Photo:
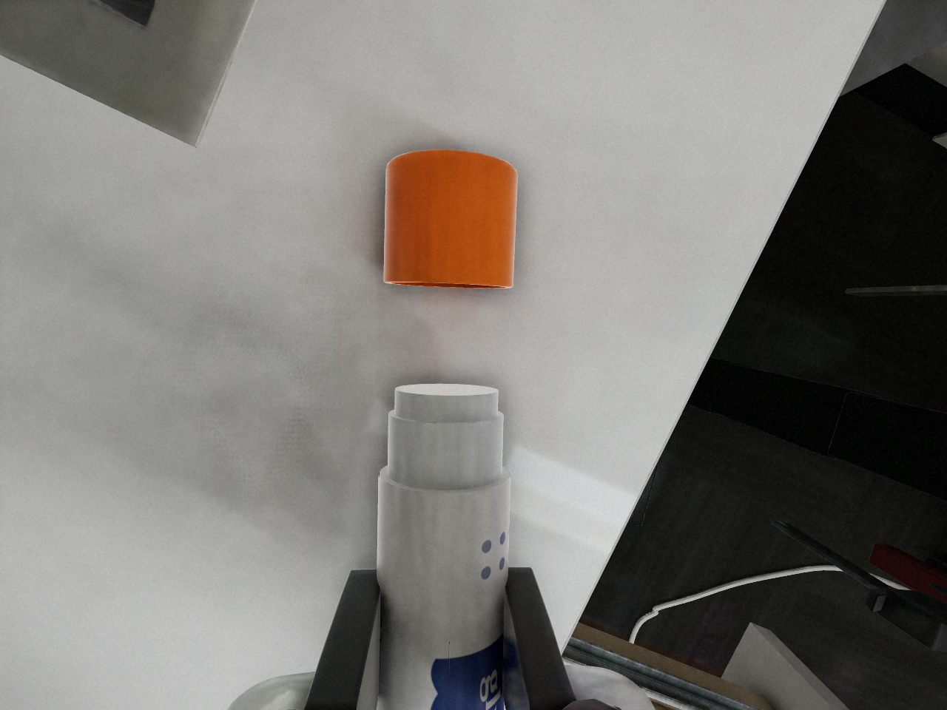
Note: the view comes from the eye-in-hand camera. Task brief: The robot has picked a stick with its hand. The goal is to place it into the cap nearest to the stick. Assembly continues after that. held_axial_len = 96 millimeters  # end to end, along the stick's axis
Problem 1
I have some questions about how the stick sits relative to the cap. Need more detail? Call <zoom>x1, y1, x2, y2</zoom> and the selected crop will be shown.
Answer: <zoom>60, 140, 630, 710</zoom>
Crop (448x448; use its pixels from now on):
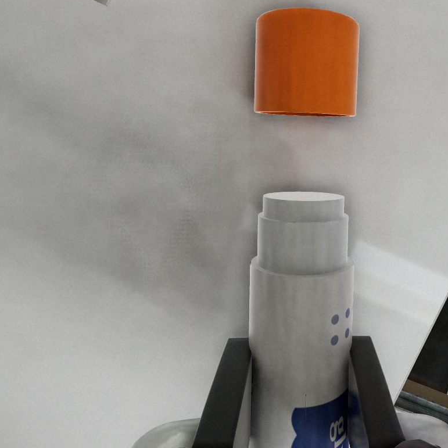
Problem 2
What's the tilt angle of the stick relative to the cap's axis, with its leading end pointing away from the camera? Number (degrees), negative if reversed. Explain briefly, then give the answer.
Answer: Leading end at (303, 195)
50 mm back along its center line: (299, 382)
If it were straight, that would be at (298, 374)
The difference has a component of 8.6 px closer to the camera
At about 2.44 px/mm, that's 8.6 / 2.44 = 3.5 mm
Its rear end leans asin(3.5 / 50) = 4° that way, so its leading end points farther from the camera
Answer: 4
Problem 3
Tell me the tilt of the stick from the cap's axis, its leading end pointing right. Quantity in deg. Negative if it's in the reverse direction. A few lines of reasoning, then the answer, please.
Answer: Leading end at (303, 195)
50 mm back along its center line: (299, 382)
If it were straight, that would be at (298, 374)
The difference has a component of 1.9 px right
At about 3.69 px/mm, that's 1.9 / 3.69 = 0.5 mm
Its rear end leans asin(0.5 / 50) = 1° that way, so its leading end points left
Answer: -1
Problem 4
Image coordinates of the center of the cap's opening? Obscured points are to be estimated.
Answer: (305, 114)
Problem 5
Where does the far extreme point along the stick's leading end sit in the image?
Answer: (304, 191)
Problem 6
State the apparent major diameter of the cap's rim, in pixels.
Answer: 91 px
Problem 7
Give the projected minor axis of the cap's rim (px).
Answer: 3 px
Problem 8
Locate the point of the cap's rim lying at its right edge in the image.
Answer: (350, 116)
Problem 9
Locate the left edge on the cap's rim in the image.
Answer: (259, 112)
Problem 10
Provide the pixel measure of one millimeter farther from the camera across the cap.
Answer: 0.1
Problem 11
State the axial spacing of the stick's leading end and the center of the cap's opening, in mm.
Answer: 21.3 mm
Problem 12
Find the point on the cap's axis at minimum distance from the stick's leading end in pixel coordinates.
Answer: (302, 191)
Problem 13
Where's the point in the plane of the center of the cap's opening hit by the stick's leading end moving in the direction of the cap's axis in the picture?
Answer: (306, 113)
